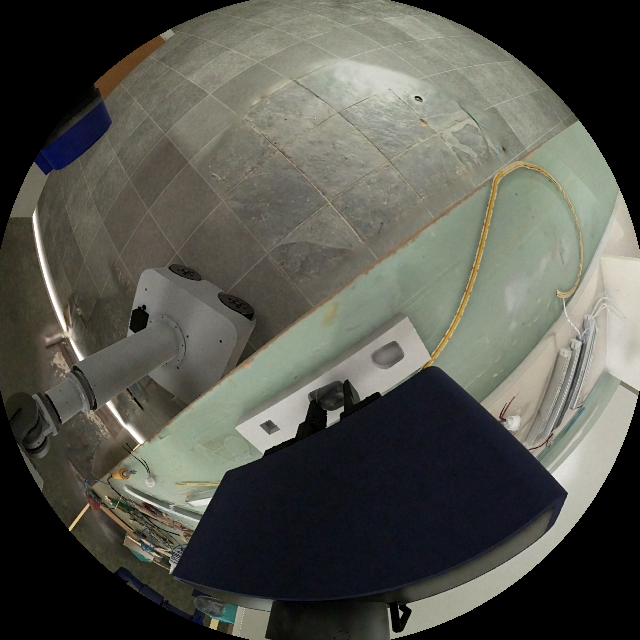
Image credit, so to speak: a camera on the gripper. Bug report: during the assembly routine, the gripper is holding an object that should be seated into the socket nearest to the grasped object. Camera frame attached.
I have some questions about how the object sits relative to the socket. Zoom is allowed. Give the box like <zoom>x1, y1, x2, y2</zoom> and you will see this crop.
<zoom>280, 330, 380, 430</zoom>
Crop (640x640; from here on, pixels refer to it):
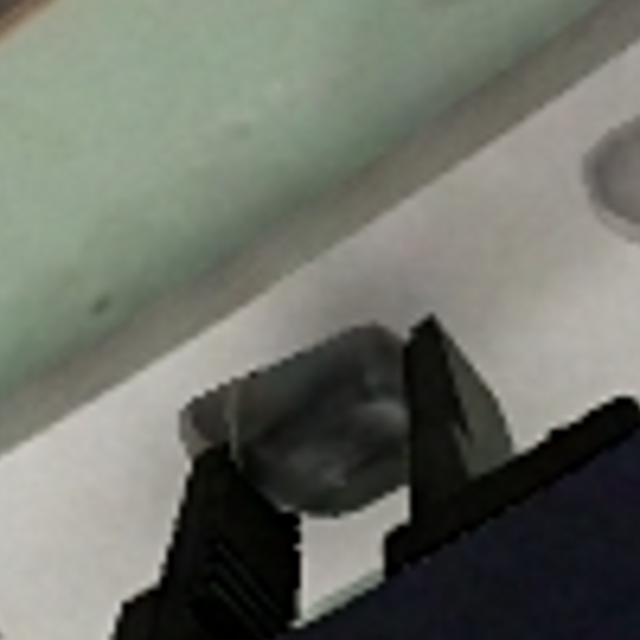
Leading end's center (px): [329, 393]
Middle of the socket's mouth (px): [279, 429]
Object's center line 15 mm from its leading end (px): [342, 463]
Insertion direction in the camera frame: [0.03, -0.24, 0.97]
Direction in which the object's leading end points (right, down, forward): [-0.07, -0.34, 0.94]
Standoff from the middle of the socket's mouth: 7.6 mm
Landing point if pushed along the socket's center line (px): [328, 365]
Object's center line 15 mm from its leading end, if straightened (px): [332, 453]
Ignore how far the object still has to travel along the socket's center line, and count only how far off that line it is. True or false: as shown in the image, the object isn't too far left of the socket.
True
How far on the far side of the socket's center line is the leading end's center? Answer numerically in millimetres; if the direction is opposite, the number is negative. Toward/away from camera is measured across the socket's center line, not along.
-11.0
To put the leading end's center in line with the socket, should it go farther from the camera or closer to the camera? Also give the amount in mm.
Farther, 11.0 mm
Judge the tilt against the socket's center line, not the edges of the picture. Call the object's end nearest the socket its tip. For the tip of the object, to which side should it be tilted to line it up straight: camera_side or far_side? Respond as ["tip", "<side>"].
["tip", "far_side"]
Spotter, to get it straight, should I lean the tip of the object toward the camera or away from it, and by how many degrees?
Away from the camera, 6°
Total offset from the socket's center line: 13.1 mm
